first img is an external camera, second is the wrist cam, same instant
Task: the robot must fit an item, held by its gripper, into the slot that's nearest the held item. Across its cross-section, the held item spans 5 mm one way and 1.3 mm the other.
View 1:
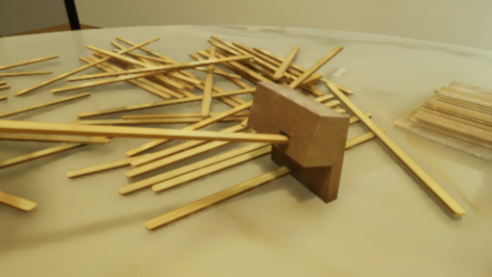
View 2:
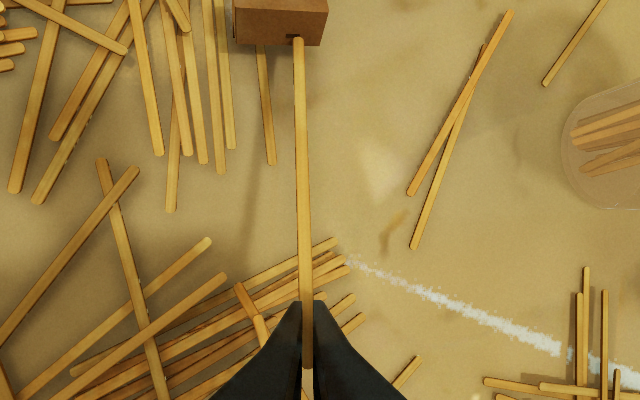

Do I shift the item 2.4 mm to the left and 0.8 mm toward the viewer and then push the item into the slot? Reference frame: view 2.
Not yet. Tilt the item's rear end 6 degrees to the right, pivoting on its leading end. Then make that move, and guide it straight in.

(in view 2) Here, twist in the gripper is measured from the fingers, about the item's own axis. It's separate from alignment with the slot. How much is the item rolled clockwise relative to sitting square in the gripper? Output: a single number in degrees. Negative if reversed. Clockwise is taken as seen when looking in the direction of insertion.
10

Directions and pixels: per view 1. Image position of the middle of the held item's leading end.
[286, 139]

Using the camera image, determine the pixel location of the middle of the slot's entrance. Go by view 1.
[284, 136]

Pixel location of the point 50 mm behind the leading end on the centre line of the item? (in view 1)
[149, 133]

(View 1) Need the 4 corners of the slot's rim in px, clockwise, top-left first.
[280, 129], [290, 136], [288, 142], [278, 135]

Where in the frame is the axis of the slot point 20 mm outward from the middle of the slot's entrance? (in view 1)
[240, 135]

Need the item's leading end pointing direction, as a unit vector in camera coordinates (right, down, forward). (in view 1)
[0.87, 0.04, 0.49]

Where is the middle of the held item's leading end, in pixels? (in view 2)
[298, 37]

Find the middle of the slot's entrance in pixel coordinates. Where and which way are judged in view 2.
[292, 36]

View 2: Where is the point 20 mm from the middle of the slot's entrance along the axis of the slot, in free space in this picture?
[298, 73]

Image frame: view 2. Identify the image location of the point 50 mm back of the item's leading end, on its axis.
[301, 138]

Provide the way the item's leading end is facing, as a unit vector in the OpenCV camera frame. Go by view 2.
[-0.04, -0.95, 0.32]

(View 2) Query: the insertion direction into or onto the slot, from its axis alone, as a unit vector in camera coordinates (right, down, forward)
[-0.16, -0.94, 0.31]

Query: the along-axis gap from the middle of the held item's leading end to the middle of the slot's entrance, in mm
0.8 mm

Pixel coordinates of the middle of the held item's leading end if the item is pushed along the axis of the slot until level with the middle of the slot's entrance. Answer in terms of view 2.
[298, 36]

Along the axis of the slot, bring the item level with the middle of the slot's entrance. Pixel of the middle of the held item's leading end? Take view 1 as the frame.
[288, 139]
